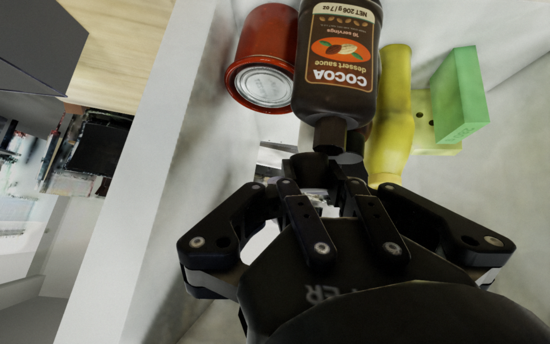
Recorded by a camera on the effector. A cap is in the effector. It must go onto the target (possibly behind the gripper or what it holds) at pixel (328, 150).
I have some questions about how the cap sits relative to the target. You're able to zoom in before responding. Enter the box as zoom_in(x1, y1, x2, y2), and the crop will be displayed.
zoom_in(240, 100, 370, 230)
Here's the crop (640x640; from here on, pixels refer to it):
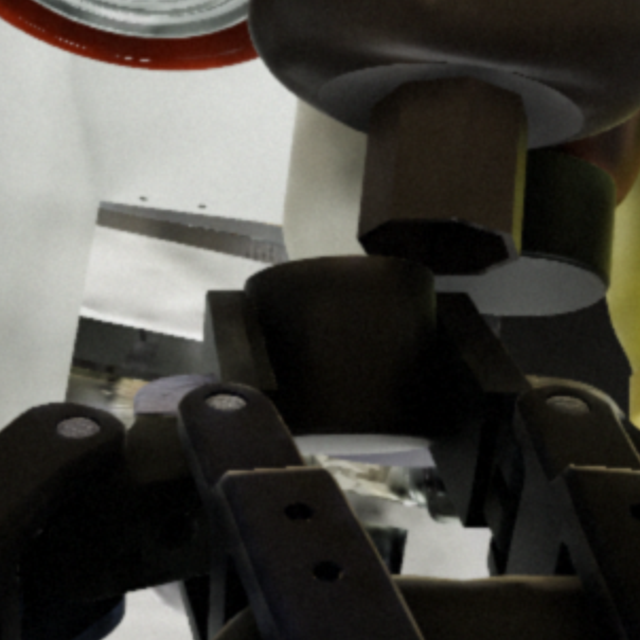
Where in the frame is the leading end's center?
(337, 281)
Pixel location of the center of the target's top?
(437, 249)
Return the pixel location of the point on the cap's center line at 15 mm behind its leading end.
(340, 373)
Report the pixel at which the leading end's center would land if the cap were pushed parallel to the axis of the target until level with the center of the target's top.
(341, 247)
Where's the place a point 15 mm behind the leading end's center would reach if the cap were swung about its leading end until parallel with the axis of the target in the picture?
(327, 371)
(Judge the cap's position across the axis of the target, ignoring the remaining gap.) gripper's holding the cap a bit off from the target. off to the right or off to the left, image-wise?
to the left
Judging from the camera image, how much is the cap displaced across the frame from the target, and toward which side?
15 mm toward the left
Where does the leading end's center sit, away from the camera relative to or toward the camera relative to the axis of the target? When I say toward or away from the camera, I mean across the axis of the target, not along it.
away
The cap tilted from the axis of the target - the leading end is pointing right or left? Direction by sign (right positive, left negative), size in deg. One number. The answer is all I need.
-7
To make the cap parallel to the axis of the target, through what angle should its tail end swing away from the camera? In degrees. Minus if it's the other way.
-5
